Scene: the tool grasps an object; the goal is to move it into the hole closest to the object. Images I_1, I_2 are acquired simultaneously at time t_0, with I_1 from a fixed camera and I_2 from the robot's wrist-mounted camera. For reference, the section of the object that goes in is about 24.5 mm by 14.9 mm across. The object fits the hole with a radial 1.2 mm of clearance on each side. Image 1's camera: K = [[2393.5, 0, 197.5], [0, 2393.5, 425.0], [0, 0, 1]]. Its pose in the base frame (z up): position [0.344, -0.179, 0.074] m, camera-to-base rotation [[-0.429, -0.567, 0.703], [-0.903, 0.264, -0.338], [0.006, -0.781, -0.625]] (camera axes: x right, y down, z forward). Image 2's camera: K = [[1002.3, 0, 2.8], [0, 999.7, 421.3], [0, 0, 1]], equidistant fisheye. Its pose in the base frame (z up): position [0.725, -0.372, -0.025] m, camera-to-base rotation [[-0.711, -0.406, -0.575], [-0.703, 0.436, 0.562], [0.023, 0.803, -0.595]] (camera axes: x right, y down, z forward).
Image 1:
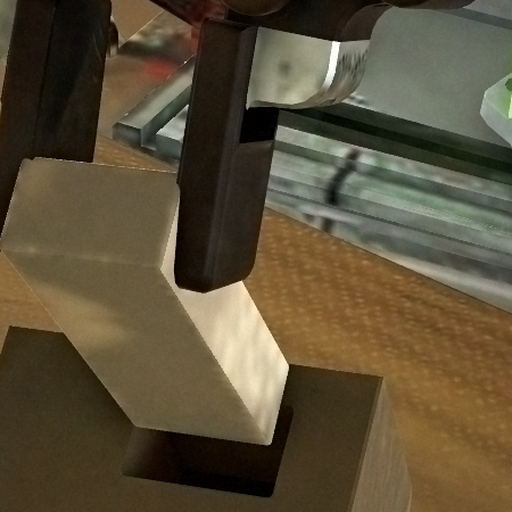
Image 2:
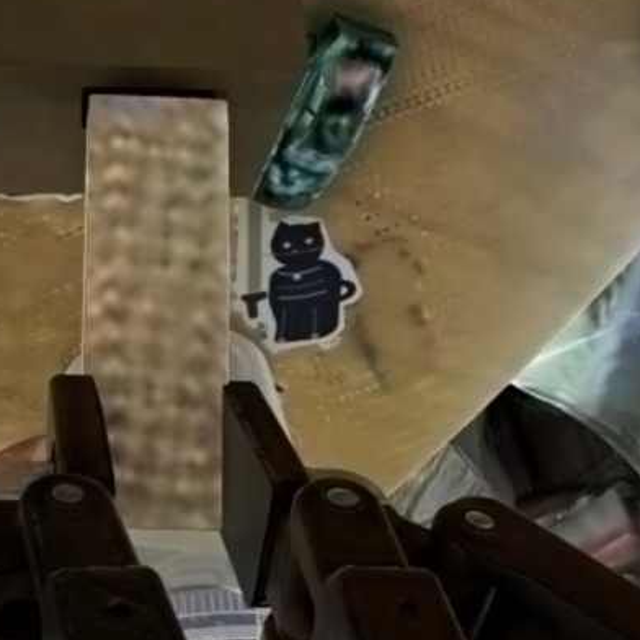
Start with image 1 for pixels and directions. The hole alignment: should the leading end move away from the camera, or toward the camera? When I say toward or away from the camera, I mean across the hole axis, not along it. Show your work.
Image 1: leading end at (211, 396), hole at (207, 440)
Image 2: leading end at (155, 109), hole at (152, 109)
Let g be the gap along the axis, d the offset away from image 1's camera, and s the offset to the right in image 1
s ≈ 3.6 mm
In image 1 it looks 6.6 mm out along the axis: 0.47 g + 0.88 d - 0.01 s = 6.6
In image 2 it looks 0.1 mm out along the axis: 0.89 g - 0.4 d - 0.22 s = 0.1
Solving: g = 3.5 mm, d = 5.6 mm
Final answer: Toward
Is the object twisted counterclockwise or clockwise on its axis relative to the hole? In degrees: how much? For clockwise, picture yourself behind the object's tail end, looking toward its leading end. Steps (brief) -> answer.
Across its leading end, its midline runs from (143, 387) to (281, 406)
Matched to the hole, that would run from (143, 387) to (281, 405)
So it's rolled about 0°
Final answer: 0°
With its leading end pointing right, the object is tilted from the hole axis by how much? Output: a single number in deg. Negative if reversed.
+5
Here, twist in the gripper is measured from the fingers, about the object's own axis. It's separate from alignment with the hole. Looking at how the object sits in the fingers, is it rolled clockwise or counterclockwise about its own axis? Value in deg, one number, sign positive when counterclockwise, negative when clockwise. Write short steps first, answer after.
Across its leading end, its midline runs from (143, 387) to (281, 406)
Square in the fingers, that would run from (145, 380) to (279, 412)
So it's rolled about 5° counterclockwise
Final answer: +5
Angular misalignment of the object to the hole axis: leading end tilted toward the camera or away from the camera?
Away
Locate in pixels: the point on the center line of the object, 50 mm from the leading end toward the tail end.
(135, 280)
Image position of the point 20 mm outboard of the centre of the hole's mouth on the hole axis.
(184, 387)
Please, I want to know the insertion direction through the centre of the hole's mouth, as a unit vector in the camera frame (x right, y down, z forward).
[0.19, 0.44, 0.88]
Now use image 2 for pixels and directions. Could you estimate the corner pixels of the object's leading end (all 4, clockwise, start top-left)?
(88, 92), (227, 98), (215, 126), (86, 121)
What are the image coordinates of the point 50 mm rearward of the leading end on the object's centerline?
(152, 383)
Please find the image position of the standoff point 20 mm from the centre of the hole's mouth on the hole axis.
(155, 206)
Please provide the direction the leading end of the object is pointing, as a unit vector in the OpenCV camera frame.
[0.03, -1.00, 0.05]
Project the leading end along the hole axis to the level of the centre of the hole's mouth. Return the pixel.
(154, 93)
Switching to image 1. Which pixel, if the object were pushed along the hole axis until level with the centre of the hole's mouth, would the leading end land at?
(215, 405)
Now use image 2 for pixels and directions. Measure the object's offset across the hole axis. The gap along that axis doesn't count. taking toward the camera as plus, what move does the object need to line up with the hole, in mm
-6.6 mm
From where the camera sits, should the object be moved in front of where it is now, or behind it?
behind
